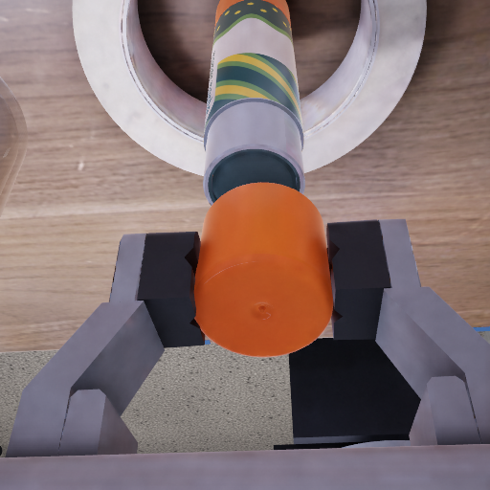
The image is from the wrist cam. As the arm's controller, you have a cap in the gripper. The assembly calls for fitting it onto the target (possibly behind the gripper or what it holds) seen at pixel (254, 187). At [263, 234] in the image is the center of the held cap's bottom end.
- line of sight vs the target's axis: 39 degrees
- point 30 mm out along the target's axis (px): [254, 280]
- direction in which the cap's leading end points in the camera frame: [0.03, -0.60, 0.80]
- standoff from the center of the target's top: 17 mm
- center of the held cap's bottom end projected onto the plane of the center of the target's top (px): [262, 187]
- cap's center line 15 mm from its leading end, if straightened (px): [264, 285]
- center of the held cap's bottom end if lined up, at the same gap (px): [254, 234]

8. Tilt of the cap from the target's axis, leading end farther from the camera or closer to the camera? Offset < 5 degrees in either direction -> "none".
farther

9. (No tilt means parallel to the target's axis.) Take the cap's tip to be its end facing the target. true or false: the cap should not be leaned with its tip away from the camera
true

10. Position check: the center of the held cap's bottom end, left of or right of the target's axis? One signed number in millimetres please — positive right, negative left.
2

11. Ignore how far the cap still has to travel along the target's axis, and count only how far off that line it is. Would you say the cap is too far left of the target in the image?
No
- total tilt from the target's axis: 7 degrees
